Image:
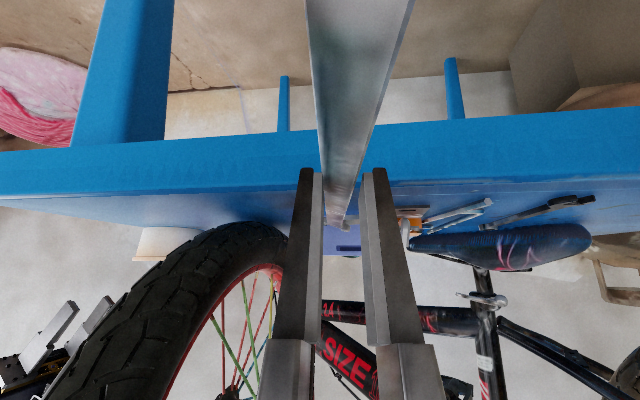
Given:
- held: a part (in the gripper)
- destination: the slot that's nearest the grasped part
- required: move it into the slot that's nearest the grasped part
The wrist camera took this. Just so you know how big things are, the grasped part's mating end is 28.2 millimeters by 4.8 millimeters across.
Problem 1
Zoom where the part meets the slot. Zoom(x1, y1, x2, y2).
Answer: zoom(290, 180, 390, 280)
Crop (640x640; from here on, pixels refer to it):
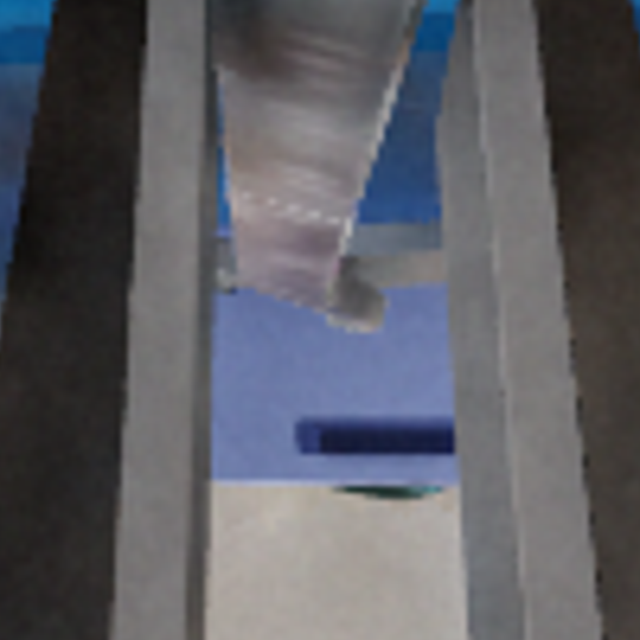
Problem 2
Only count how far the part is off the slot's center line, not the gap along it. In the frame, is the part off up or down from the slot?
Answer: up
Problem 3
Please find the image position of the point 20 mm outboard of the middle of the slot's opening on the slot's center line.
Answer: (377, 431)
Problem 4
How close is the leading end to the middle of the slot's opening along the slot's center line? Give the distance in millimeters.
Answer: Unclear when looking along the axis: about 40 to 68 mm. A side view would help.
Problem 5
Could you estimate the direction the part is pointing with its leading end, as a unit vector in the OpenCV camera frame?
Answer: [0.04, 0.22, 0.98]
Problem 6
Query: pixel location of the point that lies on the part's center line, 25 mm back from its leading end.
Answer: (285, 272)
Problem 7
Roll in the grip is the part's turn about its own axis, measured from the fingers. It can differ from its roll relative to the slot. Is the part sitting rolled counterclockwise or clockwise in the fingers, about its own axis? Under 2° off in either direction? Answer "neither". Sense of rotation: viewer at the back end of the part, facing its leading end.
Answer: Clockwise
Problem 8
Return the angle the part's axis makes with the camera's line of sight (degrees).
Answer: 7°
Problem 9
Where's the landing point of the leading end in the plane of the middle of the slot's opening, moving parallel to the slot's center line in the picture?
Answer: (314, 329)
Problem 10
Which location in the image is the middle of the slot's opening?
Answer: (384, 436)
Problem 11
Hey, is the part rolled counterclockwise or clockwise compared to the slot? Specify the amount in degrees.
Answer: Clockwise, 17°
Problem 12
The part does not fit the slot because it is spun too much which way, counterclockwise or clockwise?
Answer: clockwise
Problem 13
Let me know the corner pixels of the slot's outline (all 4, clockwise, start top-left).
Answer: (296, 418), (472, 418), (474, 455), (296, 455)
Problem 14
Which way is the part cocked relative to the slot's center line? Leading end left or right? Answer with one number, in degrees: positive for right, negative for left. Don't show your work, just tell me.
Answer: -8
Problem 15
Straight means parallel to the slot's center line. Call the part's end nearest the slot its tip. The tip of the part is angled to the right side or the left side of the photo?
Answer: It is angled to the left side.
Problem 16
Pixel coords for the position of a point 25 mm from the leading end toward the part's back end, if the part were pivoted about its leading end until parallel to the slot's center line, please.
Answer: (260, 269)
